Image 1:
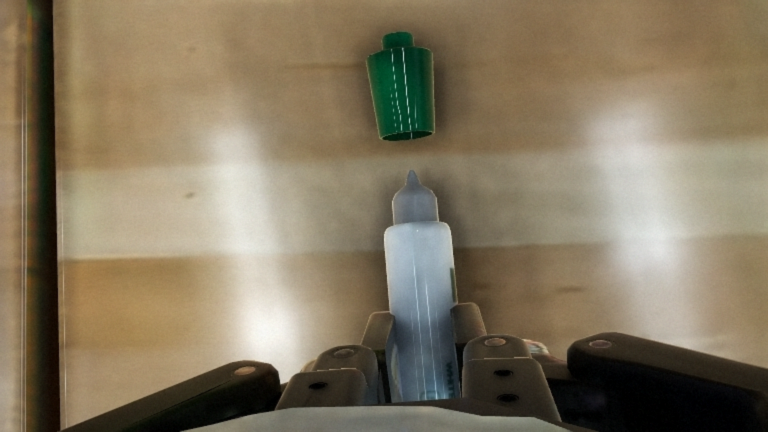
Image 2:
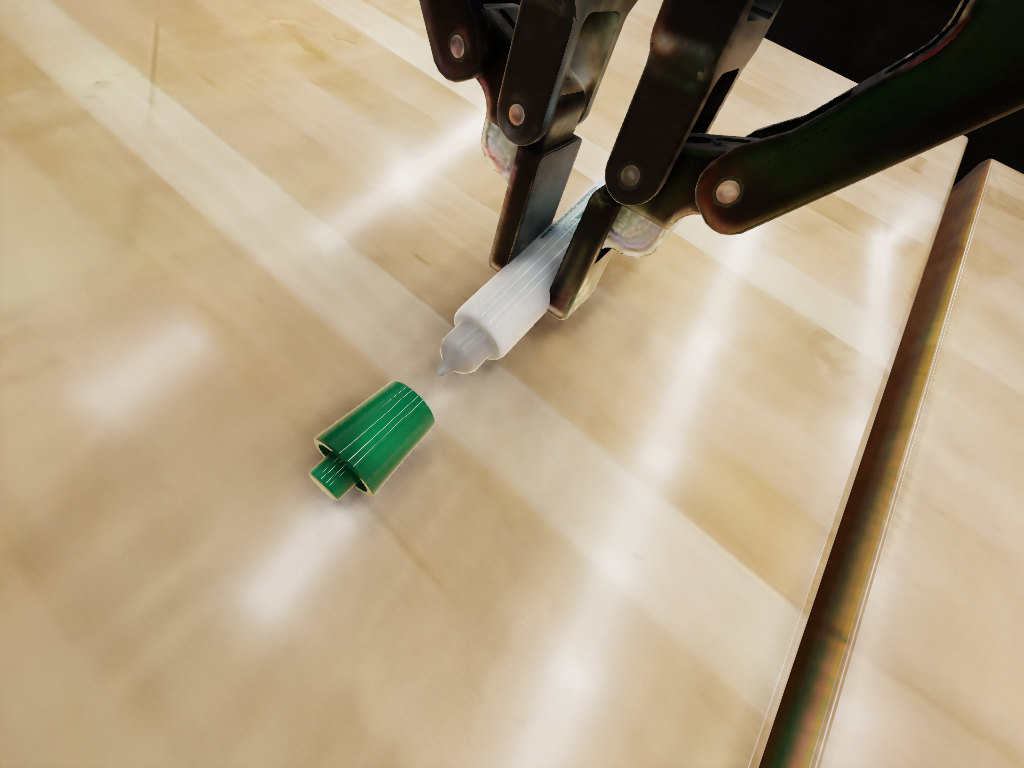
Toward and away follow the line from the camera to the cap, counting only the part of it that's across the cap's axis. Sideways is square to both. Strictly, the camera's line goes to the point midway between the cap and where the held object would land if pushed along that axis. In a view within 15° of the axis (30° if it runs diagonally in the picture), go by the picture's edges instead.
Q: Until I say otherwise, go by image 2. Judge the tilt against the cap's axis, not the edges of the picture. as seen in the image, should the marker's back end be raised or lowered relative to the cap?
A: it should be lowered.
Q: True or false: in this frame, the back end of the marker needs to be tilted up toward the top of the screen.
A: False
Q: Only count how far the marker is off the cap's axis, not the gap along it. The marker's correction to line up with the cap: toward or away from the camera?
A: Away
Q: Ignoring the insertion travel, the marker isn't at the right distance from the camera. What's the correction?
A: Move it farther from the camera.
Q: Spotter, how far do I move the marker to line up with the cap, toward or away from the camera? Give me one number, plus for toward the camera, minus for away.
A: -1.5 mm
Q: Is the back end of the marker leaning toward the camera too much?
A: Yes
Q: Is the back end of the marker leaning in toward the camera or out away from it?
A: toward
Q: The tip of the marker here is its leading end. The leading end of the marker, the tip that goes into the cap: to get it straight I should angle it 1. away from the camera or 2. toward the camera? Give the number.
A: 2
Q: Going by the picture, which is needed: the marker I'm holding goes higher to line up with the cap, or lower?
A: lower
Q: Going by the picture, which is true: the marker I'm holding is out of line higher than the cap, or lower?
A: higher
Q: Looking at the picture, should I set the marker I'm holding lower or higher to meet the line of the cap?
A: lower
